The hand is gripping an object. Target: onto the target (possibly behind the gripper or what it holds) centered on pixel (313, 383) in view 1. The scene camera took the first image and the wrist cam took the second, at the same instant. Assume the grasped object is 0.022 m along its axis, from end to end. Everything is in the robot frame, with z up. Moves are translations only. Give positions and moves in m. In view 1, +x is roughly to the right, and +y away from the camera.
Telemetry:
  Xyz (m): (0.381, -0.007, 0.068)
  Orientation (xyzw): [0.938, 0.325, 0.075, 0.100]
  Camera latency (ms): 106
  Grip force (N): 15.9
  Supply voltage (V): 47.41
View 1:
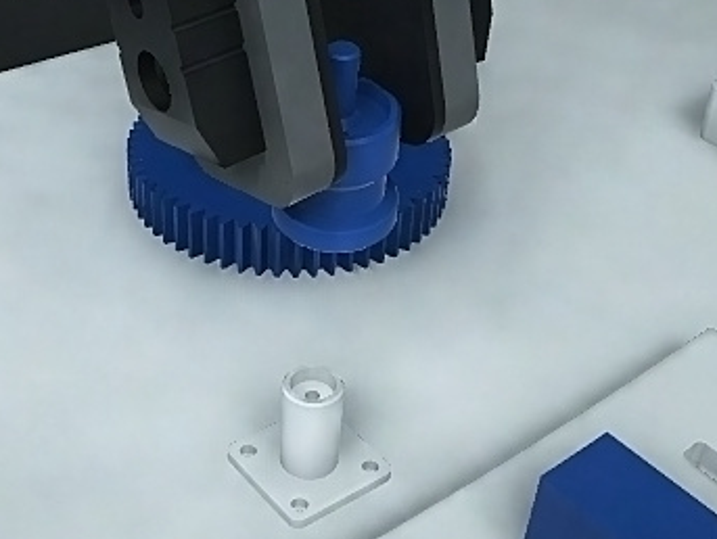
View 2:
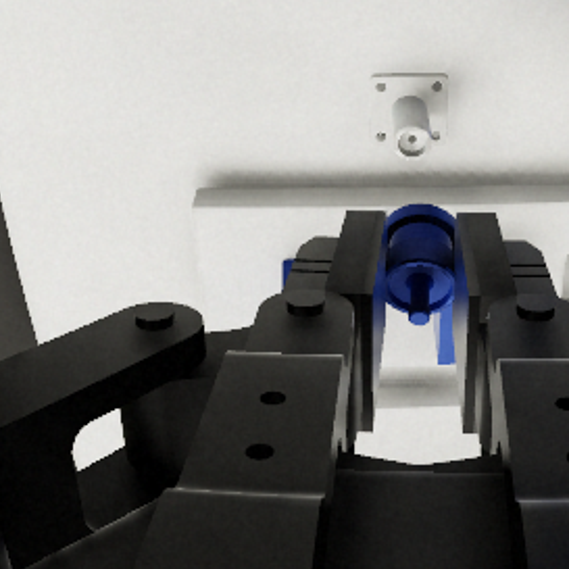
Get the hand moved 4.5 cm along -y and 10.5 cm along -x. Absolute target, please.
(0.276, -0.052, 0.068)

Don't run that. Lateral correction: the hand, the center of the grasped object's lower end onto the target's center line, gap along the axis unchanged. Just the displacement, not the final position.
(-0.001, 0.002, 0.000)

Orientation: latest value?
[0.938, 0.325, 0.075, 0.100]
